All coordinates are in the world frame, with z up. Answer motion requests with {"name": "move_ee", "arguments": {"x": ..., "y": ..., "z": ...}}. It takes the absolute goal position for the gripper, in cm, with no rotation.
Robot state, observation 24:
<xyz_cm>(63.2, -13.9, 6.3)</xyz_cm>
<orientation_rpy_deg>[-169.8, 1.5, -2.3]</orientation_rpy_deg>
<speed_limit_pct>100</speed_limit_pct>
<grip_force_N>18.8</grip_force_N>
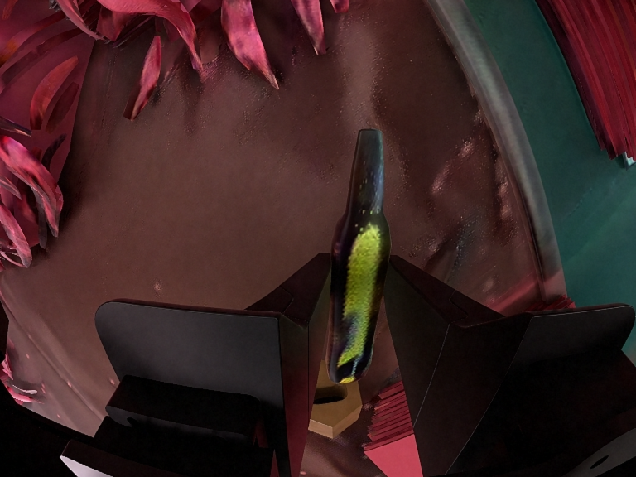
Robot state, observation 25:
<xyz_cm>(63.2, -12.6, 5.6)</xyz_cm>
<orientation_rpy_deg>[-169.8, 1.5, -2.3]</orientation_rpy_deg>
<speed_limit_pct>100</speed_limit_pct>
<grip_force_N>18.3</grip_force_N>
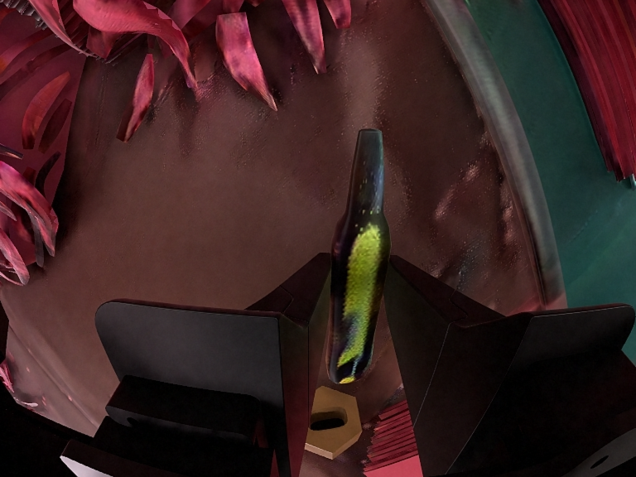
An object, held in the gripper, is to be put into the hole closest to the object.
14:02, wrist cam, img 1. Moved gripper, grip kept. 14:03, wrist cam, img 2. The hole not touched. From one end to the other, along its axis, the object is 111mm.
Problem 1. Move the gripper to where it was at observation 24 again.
{"name": "move_ee", "arguments": {"x": 63.2, "y": -13.9, "z": 6.3}}
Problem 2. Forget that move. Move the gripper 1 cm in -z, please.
{"name": "move_ee", "arguments": {"x": 63.2, "y": -12.6, "z": 4.6}}
